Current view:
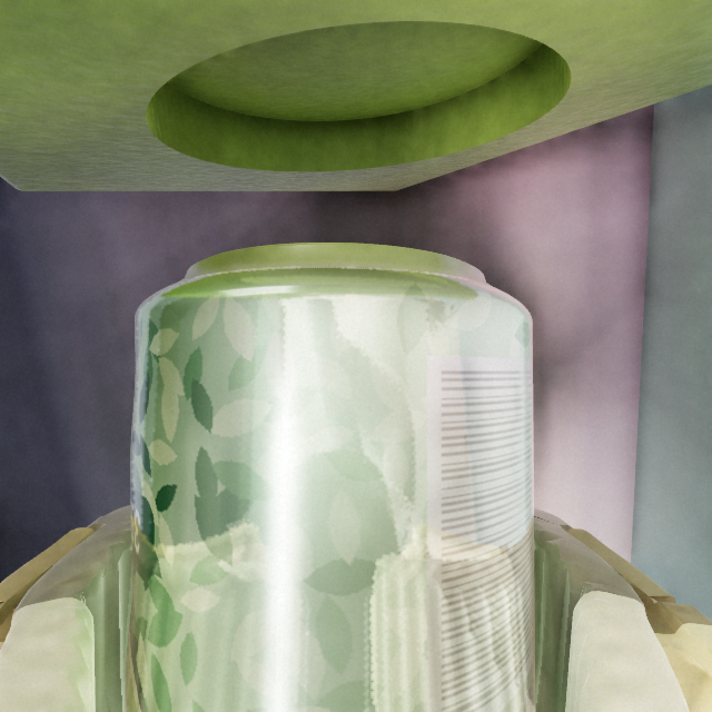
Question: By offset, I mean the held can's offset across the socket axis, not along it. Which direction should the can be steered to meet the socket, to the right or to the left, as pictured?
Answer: It should be steered to the right.
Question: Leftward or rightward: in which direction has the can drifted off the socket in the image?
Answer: Leftward
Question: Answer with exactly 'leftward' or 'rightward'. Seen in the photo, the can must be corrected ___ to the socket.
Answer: rightward
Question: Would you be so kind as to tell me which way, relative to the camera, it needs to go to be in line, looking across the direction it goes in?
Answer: Away from the camera
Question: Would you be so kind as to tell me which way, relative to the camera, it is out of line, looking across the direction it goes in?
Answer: Toward the camera
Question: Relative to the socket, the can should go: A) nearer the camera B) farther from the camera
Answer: B
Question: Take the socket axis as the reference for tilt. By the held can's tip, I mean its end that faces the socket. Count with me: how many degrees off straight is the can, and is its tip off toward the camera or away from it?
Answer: 14 degrees, away from the camera.
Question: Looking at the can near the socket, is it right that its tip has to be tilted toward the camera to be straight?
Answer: Yes
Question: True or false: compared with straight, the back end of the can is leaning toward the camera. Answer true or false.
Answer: true
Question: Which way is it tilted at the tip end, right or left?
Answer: right
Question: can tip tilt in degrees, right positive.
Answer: 5
